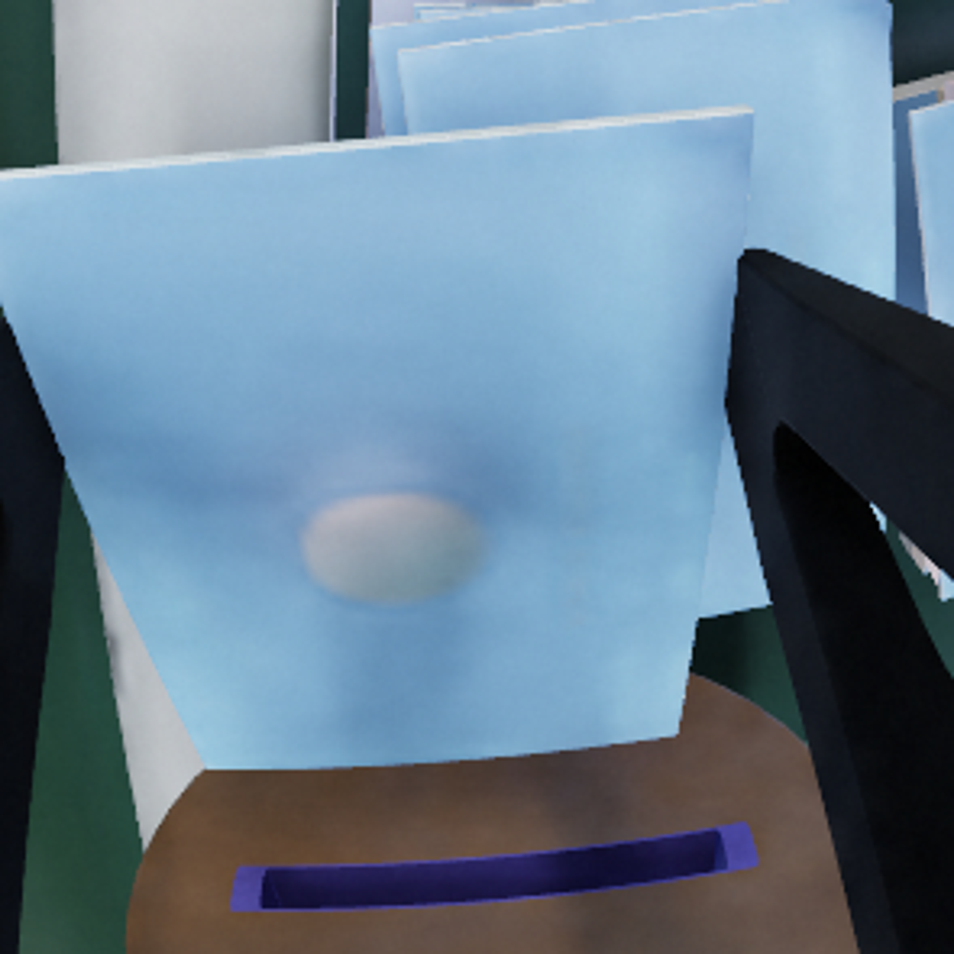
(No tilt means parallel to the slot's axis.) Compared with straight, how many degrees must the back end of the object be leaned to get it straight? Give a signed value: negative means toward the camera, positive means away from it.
+15°
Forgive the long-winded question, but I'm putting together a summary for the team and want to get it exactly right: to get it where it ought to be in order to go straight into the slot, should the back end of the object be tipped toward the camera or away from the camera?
Away
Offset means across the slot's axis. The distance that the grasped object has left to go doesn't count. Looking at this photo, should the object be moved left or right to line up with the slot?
It should be moved right.
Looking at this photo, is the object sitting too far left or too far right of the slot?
It's sitting too far left.
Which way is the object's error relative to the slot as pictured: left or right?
Left
